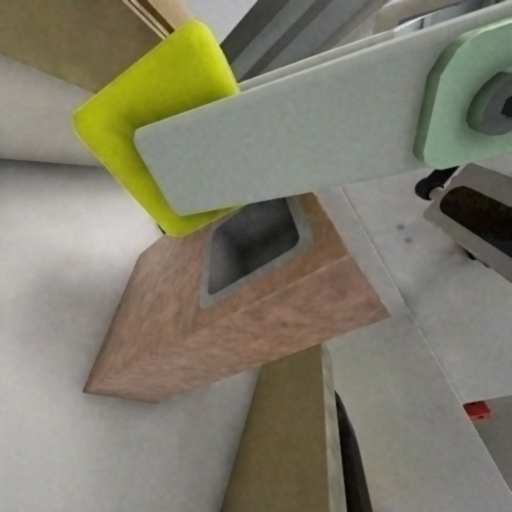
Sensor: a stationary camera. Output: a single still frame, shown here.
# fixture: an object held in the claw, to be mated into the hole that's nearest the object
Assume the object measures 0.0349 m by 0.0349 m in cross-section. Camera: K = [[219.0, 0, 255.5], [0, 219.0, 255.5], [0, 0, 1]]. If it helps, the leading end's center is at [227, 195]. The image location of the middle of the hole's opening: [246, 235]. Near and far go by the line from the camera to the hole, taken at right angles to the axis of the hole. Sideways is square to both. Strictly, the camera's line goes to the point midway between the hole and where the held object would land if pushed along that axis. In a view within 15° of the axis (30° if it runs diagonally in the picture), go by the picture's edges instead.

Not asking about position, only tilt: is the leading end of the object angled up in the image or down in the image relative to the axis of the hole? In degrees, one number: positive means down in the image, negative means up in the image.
12.8
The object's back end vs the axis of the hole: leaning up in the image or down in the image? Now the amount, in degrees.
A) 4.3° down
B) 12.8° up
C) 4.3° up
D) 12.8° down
B
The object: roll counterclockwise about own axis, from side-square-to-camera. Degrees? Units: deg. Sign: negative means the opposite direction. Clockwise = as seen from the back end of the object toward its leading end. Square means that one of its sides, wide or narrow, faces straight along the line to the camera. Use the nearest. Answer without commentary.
-14.9
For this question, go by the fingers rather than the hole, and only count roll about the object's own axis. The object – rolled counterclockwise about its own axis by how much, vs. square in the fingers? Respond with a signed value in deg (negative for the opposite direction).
1.7
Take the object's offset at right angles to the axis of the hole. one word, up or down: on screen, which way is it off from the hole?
up
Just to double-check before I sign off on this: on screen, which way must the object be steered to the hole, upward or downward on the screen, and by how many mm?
Downward, 5.5 mm
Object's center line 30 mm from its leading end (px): [164, 96]
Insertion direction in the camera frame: [0.61, 0.53, 0.59]
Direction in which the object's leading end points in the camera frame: [0.46, 0.69, 0.56]
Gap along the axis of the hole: 14.4 mm
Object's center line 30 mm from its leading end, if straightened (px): [145, 112]
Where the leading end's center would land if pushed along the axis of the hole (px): [253, 222]
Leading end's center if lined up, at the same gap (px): [217, 209]
